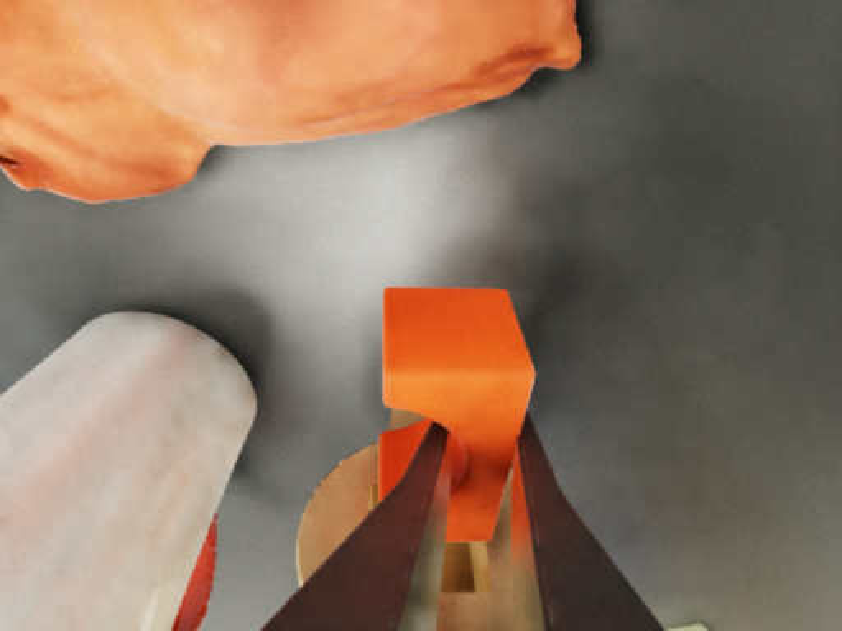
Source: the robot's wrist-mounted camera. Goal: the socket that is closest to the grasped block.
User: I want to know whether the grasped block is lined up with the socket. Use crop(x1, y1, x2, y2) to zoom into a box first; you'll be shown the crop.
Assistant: crop(190, 141, 680, 631)
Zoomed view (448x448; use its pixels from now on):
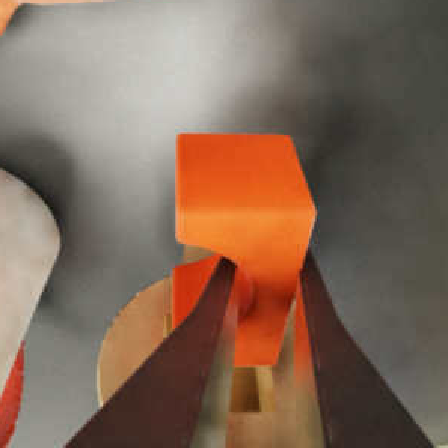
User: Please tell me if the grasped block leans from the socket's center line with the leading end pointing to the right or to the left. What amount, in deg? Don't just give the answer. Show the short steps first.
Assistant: Leading end at (220, 322)
50 mm back along its center line: (236, 200)
If it were straight, that would be at (233, 200)
The difference has a component of 2.8 px to the right
At about 4.15 px/mm, that's 2.8 / 4.15 = 0.7 mm
Its back end leans asin(0.7 / 50) = 1° that way, so its leading end points to the left
So: Left, 1°
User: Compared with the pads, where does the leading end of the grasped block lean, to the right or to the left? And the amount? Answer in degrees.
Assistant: Left, 6°
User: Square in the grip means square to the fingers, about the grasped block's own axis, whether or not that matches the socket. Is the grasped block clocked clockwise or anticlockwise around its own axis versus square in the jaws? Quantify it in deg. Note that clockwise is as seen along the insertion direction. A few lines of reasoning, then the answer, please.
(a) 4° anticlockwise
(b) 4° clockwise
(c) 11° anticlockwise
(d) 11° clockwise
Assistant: Across its leading end, its midline runs from (172, 323) to (268, 322)
Square in the fingers, that would run from (173, 315) to (269, 330)
So it's rolled about 11° anticlockwise
So: c
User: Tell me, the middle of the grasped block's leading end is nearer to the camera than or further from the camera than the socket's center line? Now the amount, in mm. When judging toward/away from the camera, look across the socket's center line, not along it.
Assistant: Further, 10.8 mm
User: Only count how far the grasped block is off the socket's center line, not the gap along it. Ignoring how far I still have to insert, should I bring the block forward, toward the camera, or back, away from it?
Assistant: I should bring it forward.
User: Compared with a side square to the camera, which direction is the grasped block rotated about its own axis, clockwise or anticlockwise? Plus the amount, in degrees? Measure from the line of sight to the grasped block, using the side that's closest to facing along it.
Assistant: Anticlockwise, 11°
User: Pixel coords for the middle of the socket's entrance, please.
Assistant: (216, 358)
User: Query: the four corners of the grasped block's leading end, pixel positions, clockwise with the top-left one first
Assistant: (172, 284), (261, 283), (276, 367), (172, 370)
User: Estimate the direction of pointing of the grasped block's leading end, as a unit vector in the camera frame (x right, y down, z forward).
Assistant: [-0.06, 0.80, 0.60]
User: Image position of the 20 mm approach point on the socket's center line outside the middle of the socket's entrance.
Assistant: (220, 316)
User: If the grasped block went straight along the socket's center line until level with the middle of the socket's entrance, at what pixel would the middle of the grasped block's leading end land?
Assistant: (220, 326)
